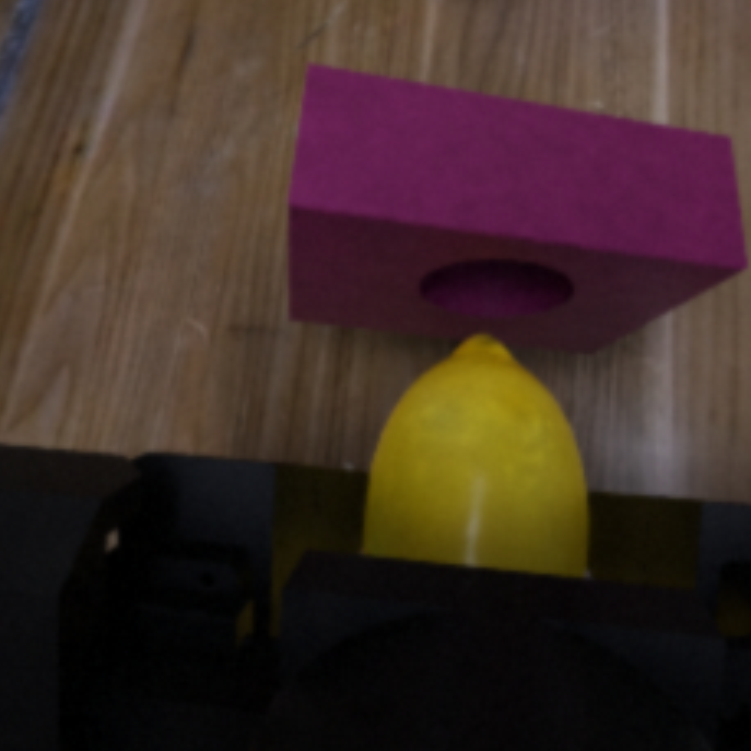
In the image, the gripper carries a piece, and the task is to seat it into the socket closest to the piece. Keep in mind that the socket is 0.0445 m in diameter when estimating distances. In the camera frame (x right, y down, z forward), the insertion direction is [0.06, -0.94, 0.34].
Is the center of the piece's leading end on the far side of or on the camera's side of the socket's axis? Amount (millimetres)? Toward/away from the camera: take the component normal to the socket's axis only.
Unclear from this view: probably between 1 mm to the far side and 12 mm to the far side. I'd look again from closer, or from another side.
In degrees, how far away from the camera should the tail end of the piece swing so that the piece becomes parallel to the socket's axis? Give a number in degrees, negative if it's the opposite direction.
-2
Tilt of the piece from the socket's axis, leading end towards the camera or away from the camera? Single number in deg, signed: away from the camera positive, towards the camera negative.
-2
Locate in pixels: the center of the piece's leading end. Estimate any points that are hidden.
[483, 333]
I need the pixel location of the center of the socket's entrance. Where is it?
[494, 291]
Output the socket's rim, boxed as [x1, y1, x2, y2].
[418, 259, 574, 316]
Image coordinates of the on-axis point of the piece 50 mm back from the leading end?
[474, 515]
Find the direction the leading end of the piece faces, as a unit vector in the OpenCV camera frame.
[0.08, -0.95, 0.31]
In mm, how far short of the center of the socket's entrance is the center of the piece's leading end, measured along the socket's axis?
12 mm
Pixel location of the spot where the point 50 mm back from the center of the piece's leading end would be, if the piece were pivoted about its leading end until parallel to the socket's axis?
[479, 516]
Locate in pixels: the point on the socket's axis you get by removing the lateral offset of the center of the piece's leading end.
[494, 329]
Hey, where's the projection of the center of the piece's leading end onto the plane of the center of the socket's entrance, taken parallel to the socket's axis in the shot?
[484, 296]
